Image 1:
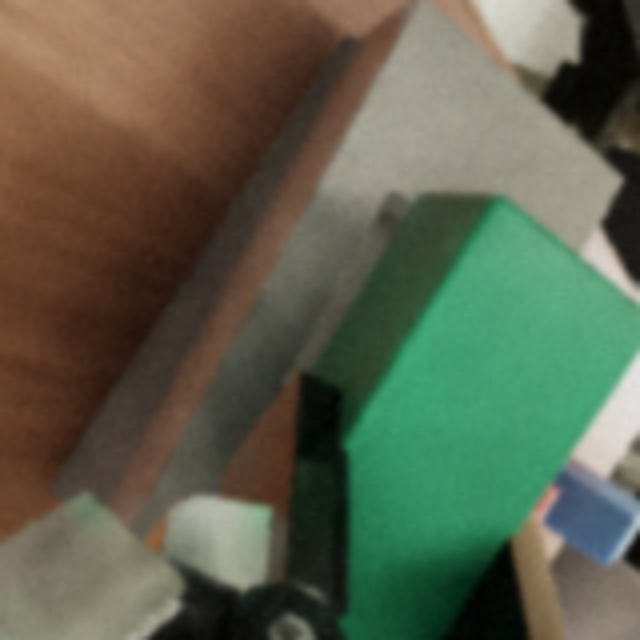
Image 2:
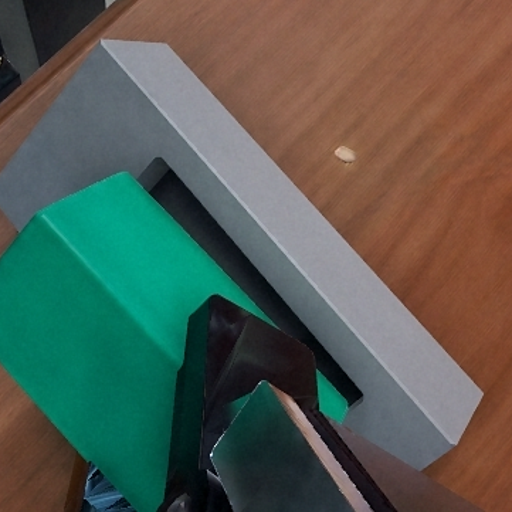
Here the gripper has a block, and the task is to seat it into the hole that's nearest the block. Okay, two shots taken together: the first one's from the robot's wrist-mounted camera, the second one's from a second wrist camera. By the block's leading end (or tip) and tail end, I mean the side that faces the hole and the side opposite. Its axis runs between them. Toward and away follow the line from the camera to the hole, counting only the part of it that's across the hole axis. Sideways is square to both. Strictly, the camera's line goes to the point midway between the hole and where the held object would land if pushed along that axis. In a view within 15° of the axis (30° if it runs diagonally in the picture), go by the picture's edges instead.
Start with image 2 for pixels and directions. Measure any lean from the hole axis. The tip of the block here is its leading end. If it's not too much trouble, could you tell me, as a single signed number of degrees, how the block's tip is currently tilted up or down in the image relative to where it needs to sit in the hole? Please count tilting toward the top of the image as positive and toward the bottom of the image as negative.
+8°
